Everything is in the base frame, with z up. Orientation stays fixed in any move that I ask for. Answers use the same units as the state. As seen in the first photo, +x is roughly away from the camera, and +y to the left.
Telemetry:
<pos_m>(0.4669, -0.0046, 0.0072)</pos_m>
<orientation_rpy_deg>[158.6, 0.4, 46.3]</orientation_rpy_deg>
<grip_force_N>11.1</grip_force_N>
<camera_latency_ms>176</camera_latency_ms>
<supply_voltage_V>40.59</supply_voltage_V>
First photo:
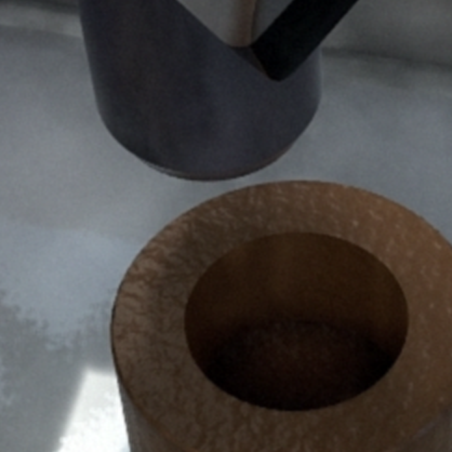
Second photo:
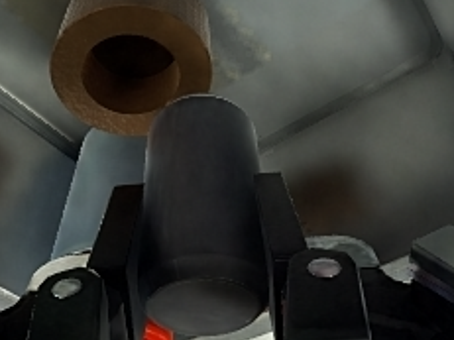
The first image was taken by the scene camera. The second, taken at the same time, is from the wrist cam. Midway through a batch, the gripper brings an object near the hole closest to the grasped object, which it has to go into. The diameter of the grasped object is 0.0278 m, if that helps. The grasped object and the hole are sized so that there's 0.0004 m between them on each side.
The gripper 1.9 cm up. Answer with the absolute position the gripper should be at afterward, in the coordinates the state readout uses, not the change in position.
(0.4669, -0.0046, 0.0262)

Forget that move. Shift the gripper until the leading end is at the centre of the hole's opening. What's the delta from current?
(-0.0175, -0.0104, -0.0202)
